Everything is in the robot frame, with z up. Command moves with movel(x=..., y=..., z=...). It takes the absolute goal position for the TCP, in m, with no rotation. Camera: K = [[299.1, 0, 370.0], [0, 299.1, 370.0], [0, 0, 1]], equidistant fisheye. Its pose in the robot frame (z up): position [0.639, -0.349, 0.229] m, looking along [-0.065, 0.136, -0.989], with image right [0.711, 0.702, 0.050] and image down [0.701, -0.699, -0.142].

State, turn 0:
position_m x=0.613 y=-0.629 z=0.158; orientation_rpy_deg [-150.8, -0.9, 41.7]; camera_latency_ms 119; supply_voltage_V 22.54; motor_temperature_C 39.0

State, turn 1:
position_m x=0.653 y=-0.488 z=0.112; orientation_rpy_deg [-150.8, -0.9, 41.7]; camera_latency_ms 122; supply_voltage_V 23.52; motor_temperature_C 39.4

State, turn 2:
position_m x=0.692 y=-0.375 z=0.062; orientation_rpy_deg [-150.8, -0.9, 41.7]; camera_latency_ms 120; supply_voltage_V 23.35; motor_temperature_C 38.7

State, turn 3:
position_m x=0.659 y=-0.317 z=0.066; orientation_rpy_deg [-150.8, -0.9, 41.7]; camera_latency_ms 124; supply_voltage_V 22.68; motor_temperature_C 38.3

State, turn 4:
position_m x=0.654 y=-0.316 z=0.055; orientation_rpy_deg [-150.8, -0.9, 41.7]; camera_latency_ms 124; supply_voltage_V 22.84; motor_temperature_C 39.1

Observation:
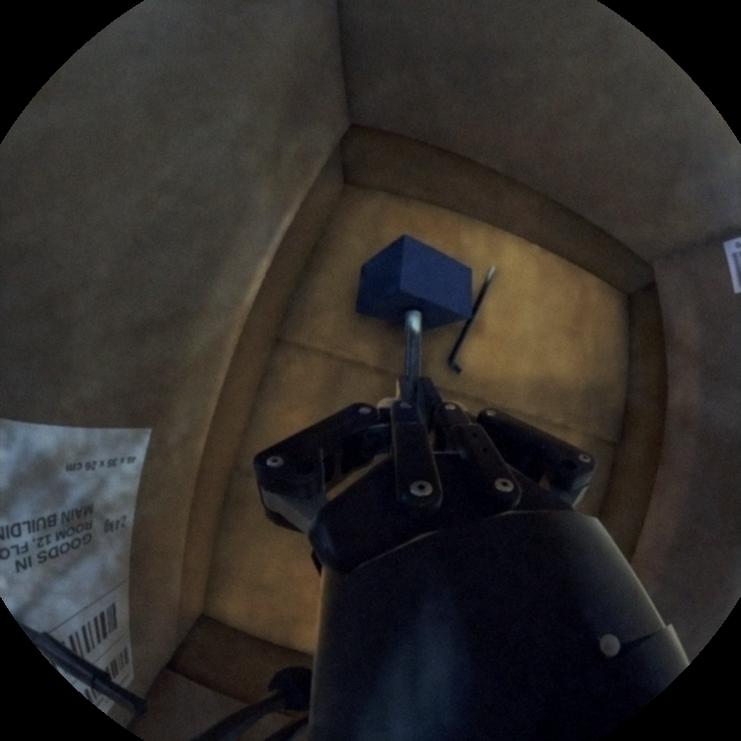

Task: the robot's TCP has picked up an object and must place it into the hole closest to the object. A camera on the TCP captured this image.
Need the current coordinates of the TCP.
x=0.654 y=-0.316 z=0.055
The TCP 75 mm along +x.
movel(x=0.729, y=-0.316, z=0.055)
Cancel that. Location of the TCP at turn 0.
x=0.613 y=-0.629 z=0.158
